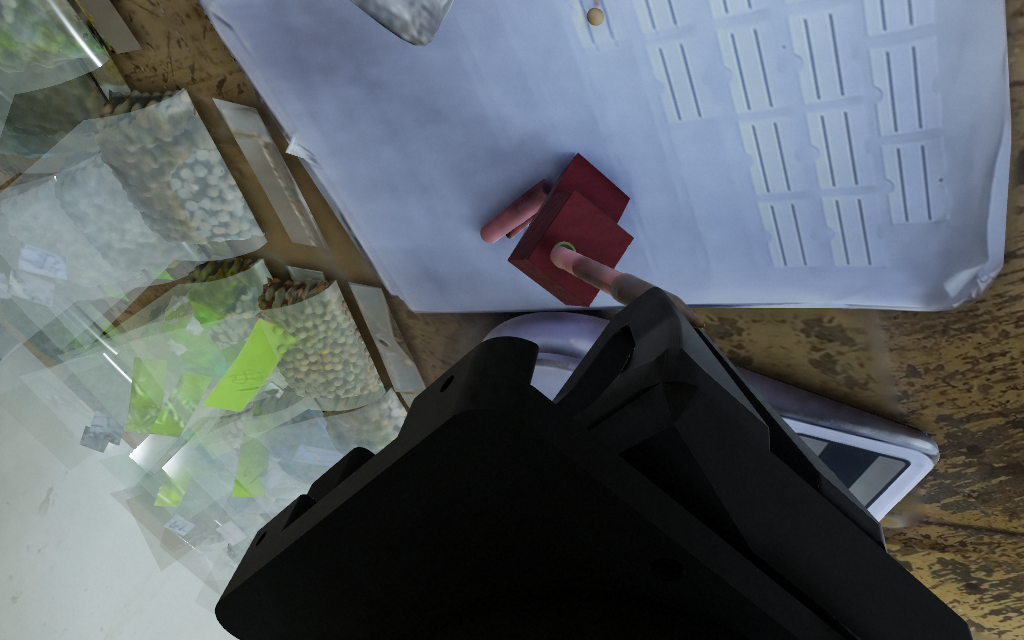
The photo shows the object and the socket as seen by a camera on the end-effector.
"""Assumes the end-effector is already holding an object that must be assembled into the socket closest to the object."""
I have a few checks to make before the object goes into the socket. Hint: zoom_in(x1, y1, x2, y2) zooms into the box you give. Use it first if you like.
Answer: zoom_in(520, 200, 620, 300)
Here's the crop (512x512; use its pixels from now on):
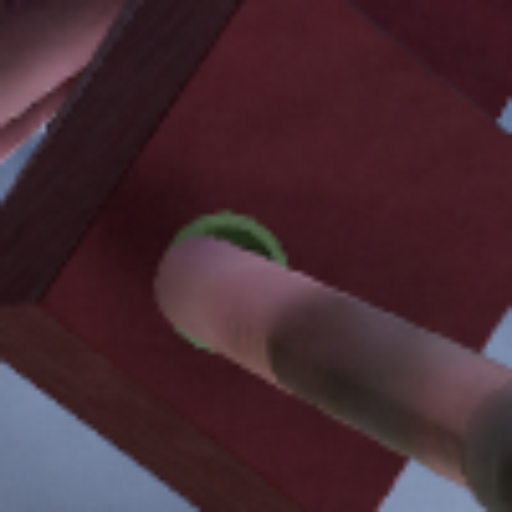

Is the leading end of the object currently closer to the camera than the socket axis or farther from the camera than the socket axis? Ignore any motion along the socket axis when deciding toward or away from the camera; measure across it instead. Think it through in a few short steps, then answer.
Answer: Leading end at (198, 283), socket at (225, 282)
Gap along the axis ≈ 3.0 mm
Pushed straight in, it lands at (182, 284)
Its miss has a component of 42.4 px closer to the camera
Scale that way ≈ 13.31 px/mm
Offset = 42.4 / 13.31 = 3.2 mm
=> closer

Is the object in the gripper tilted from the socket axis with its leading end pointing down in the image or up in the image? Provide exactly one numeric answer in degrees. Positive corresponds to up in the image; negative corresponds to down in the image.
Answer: 8

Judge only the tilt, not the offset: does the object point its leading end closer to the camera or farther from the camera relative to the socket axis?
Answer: farther

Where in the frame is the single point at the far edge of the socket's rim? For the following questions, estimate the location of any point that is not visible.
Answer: (279, 279)

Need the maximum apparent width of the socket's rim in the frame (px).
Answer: 118 px

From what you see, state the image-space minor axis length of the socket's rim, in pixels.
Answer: 107 px

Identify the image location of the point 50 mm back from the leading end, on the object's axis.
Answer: (410, 388)

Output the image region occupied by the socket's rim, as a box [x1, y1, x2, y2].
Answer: [170, 224, 279, 341]

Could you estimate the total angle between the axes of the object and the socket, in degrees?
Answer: 11°
